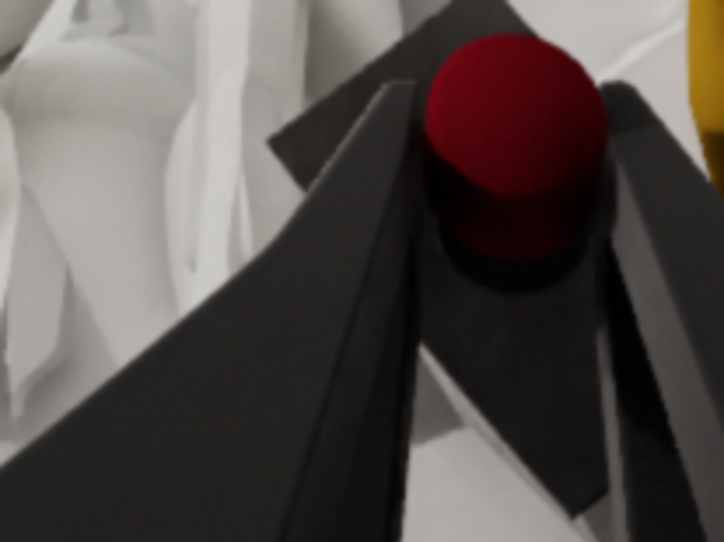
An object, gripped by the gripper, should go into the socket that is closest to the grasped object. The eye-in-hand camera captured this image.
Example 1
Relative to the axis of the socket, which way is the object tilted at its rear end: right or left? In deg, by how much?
Right, 8°
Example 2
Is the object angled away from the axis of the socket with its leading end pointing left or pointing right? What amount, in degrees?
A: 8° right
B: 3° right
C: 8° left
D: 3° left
C
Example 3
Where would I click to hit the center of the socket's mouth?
[509, 213]
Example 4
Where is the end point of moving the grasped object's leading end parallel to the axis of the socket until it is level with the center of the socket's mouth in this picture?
[513, 202]
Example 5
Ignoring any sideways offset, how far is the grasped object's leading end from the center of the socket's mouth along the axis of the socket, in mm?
Hard to tell from nearly end-on: probably 11 to 26 mm. A look from the side would settle it.
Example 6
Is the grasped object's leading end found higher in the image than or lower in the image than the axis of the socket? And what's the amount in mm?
Higher, 1.3 mm
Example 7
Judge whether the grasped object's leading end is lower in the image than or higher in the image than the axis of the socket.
Higher
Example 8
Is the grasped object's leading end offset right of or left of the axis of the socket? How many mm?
Right, 0.5 mm
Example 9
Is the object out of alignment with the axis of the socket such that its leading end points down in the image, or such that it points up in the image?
Down
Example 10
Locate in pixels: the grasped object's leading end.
[508, 176]
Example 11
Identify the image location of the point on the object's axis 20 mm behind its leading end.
[533, 125]
